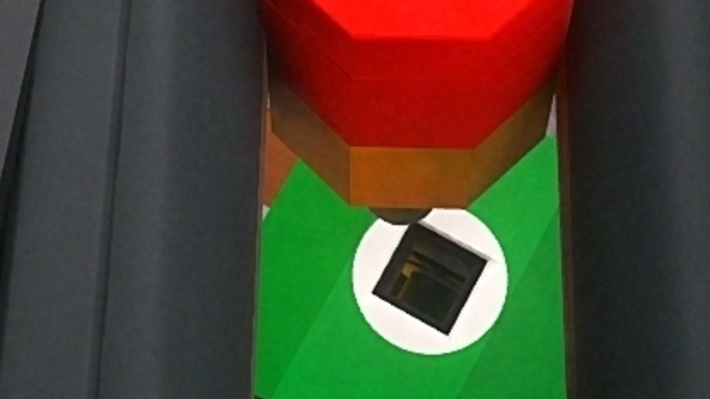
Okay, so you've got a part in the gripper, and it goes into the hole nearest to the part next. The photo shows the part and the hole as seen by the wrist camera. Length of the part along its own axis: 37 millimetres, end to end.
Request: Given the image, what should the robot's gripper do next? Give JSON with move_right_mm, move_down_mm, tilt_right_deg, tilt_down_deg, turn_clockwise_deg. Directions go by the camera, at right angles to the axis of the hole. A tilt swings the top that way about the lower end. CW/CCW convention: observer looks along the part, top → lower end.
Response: {"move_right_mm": 3.5, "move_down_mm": -1.7, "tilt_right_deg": 0, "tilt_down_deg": 11, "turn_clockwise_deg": 0}
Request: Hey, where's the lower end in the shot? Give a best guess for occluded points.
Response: (399, 202)
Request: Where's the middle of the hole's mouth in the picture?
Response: (430, 276)
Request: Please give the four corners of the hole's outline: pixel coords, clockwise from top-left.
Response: (414, 223), (483, 261), (446, 330), (376, 291)
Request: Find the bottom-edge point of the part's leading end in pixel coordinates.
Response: (401, 234)
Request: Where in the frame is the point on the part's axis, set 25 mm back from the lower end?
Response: (411, 19)
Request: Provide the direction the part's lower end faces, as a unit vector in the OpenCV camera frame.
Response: [0.05, 0.52, 0.85]
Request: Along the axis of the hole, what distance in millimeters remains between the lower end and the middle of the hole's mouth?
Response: Unclear when looking along the axis: roughly 19 to 36 mm. A look from the side would help.
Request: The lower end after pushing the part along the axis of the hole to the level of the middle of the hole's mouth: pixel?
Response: (388, 296)
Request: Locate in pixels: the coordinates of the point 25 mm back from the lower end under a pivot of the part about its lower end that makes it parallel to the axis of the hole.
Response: (412, 96)
